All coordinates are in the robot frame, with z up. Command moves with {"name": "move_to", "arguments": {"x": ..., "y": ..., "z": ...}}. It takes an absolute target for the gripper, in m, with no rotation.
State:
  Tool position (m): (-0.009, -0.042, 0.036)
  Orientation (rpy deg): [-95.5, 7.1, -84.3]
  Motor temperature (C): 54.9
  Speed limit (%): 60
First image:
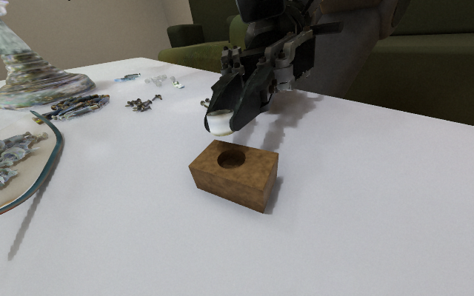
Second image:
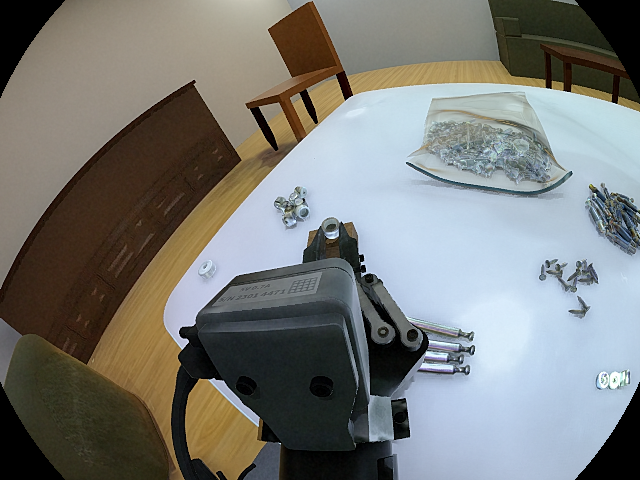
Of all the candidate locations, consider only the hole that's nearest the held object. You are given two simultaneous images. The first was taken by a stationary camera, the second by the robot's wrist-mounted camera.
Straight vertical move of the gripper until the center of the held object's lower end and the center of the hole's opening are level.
{"name": "move_to", "arguments": {"x": -0.009, "y": -0.042, "z": 0.025}}
